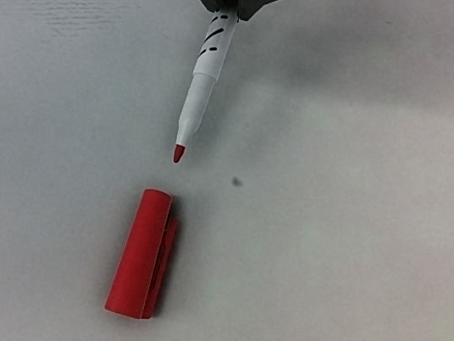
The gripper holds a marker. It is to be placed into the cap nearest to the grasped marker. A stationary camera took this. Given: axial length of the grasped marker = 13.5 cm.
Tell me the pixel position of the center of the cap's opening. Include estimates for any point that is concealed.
[157, 194]

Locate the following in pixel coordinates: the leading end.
[175, 163]

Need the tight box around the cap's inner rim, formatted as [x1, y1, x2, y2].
[146, 189, 170, 199]

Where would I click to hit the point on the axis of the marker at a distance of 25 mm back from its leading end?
[196, 101]

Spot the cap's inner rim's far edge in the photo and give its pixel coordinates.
[157, 197]

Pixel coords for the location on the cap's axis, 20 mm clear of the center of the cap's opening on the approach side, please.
[172, 146]

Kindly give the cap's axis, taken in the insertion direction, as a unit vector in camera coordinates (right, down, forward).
[-0.25, 0.82, -0.51]

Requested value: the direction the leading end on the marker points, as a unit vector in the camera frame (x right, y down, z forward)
[-0.32, 0.90, -0.29]

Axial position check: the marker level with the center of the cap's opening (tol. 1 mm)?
no

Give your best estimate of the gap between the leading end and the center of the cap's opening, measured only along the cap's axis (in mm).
10.7

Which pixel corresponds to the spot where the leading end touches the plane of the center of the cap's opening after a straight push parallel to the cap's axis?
[167, 190]

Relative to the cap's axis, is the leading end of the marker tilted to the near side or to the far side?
far side

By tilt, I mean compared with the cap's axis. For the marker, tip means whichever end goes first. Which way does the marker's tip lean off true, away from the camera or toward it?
Away

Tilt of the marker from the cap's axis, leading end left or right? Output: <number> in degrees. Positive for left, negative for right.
3

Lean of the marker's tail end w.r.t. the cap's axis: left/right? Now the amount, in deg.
3 degrees right

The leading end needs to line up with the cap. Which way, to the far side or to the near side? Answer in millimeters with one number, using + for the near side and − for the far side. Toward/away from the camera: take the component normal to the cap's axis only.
-8.0

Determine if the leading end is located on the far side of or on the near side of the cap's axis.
near side

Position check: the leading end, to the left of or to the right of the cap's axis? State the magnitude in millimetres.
2.8 mm right

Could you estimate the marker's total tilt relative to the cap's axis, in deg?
15
